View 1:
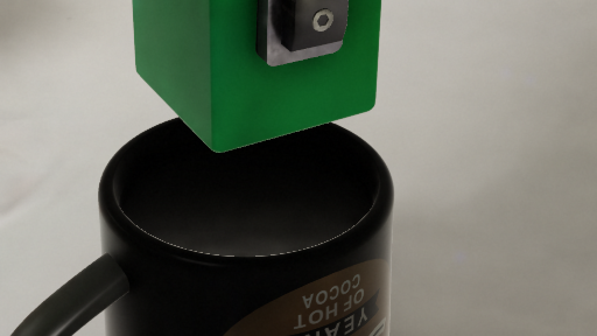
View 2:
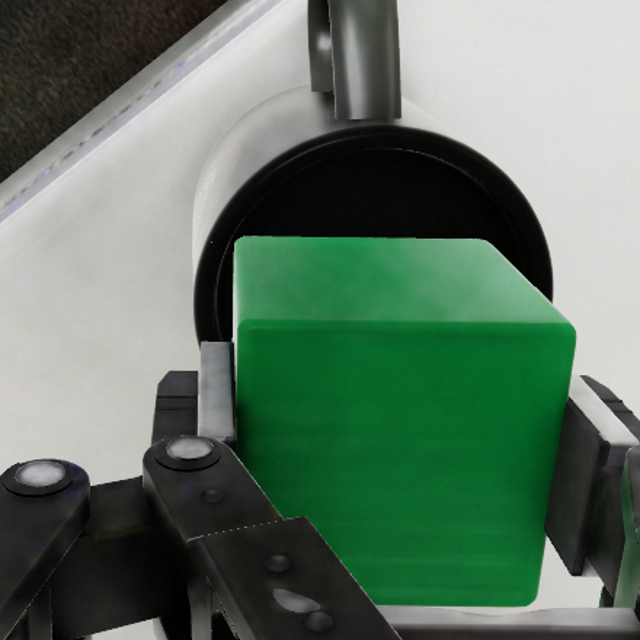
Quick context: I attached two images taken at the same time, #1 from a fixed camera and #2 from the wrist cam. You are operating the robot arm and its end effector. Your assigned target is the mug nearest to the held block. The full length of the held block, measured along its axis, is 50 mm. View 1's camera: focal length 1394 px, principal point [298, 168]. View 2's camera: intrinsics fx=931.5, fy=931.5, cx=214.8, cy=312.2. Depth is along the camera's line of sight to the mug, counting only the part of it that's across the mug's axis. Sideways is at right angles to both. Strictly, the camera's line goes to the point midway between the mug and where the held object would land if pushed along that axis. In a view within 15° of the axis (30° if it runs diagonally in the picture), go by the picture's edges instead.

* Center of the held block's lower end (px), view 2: [354, 353]
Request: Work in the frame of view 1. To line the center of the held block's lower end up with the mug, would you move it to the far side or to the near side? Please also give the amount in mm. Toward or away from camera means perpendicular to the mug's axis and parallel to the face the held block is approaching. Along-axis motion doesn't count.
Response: Far side, 10 mm
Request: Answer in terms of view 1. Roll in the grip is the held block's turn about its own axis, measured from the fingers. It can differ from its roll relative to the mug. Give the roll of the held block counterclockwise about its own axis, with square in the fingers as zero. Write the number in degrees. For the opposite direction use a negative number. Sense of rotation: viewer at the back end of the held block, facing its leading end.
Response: 0
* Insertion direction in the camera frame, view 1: [-0.01, 0.84, 0.54]
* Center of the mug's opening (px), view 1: [246, 177]
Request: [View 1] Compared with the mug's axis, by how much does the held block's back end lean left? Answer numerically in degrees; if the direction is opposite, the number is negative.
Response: -1
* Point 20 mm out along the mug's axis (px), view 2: [389, 341]
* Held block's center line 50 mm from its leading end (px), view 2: [397, 478]
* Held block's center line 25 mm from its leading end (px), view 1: [254, 10]
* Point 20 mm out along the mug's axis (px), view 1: [246, 119]
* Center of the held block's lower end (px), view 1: [253, 92]
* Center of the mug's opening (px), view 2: [374, 311]
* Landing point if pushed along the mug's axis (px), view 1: [253, 196]
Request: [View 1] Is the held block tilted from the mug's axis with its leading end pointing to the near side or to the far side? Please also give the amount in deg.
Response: 0°
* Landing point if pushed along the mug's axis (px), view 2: [333, 298]
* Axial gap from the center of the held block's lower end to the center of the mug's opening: 35 mm
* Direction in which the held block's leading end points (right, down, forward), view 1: [-0.02, 0.84, 0.54]
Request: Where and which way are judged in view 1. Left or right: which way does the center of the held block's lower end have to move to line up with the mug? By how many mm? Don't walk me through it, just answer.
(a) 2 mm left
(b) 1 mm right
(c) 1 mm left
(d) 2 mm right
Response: a
